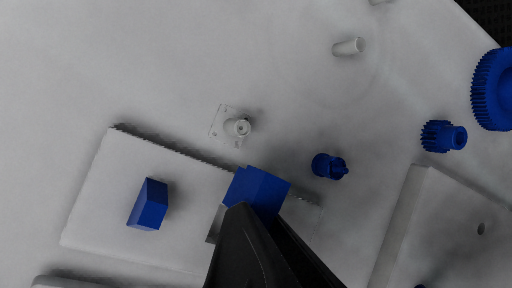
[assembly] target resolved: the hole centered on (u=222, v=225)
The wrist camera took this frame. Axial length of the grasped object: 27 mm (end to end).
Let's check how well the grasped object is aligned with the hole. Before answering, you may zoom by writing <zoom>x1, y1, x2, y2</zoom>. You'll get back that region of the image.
<zoom>130, 50, 340, 260</zoom>
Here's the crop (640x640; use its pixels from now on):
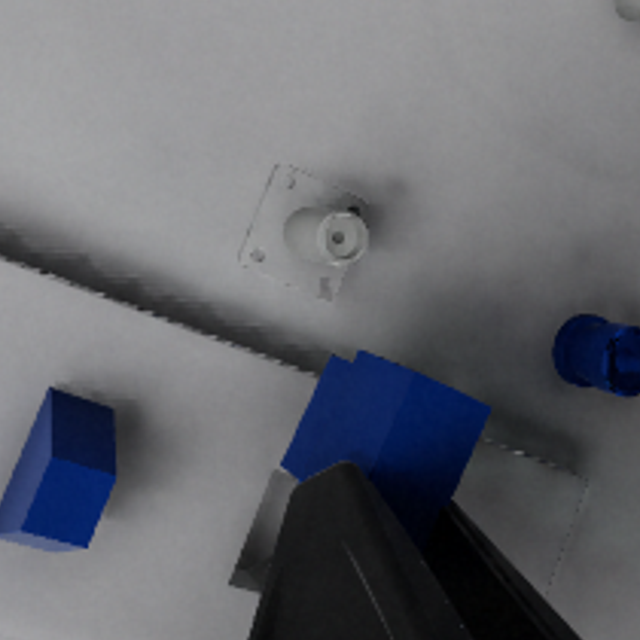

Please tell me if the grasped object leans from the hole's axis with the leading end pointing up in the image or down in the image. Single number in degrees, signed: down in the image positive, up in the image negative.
0

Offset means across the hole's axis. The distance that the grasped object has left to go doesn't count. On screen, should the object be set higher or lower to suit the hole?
lower

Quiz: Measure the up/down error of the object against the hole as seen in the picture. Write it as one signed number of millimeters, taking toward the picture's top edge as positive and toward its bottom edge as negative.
+21.3 mm

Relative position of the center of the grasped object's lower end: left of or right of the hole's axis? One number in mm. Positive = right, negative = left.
2.5

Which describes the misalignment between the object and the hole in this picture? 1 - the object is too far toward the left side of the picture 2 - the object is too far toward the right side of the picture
2
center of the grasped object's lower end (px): (330, 419)
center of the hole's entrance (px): (280, 535)
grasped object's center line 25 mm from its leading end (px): (411, 467)
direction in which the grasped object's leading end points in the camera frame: [-0.43, -0.11, 0.90]
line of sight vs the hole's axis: 28°
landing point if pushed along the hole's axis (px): (293, 399)
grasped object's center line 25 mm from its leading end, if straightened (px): (412, 465)
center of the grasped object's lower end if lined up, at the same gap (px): (315, 568)
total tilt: 0°
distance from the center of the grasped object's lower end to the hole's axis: 21.4 mm
